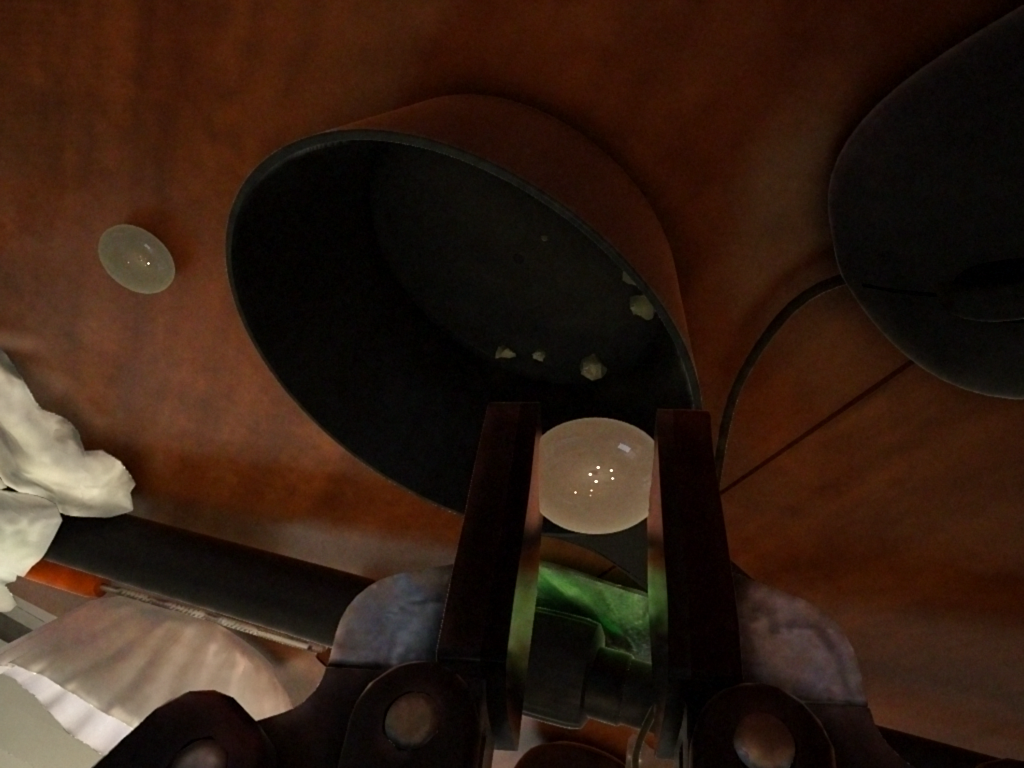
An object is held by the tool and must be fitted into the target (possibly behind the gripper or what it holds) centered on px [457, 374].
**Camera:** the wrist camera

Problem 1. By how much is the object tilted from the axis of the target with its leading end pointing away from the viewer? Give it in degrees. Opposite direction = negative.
+5
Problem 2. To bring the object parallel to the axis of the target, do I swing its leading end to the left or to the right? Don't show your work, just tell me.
right
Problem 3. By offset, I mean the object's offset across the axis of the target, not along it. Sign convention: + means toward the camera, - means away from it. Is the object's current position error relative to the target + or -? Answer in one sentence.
The error is +.
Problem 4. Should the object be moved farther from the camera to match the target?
Yes
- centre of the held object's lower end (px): [595, 454]
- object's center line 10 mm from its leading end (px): [594, 510]
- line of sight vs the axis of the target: 48 degrees
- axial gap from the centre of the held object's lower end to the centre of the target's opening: 19.0 mm
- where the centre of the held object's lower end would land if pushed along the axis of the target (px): [622, 368]
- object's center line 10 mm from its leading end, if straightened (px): [578, 508]
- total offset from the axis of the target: 30.4 mm
